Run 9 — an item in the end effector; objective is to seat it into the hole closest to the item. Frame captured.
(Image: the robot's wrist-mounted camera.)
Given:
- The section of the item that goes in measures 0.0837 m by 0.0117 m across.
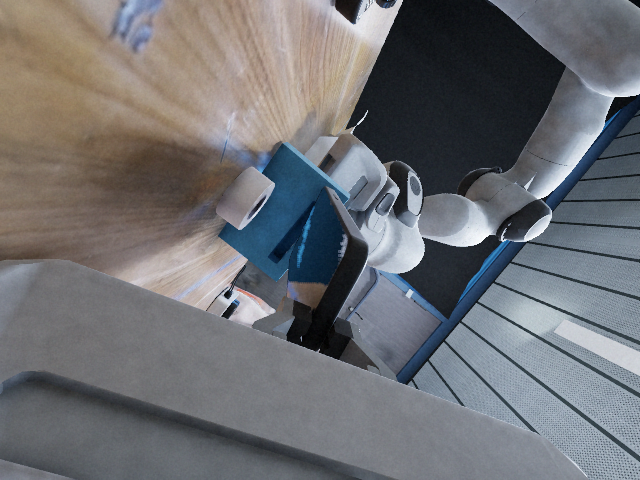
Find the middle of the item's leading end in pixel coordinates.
(310, 224)

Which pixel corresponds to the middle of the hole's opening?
(294, 234)

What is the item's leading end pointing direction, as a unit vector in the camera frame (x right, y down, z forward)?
[-0.06, -0.32, 0.94]

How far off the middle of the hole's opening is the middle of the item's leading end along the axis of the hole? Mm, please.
Unclear at this size: probably 0 to 28 mm. A closer look would settle it.

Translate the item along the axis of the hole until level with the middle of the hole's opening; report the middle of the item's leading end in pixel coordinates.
(313, 220)

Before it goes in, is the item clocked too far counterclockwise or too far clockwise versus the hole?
counterclockwise

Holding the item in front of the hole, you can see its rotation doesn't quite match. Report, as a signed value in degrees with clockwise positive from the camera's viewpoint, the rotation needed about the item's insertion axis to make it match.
+13 degrees

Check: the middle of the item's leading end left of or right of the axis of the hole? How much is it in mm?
Right, 21 mm

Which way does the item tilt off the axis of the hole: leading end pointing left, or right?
Left

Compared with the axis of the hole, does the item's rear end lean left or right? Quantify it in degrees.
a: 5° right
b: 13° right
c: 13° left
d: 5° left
b

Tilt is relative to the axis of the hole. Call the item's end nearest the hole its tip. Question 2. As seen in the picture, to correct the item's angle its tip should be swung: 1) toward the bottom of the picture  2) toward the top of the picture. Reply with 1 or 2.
2

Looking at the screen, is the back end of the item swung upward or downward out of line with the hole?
upward

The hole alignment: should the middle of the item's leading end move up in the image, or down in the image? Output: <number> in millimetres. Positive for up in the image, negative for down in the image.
-16
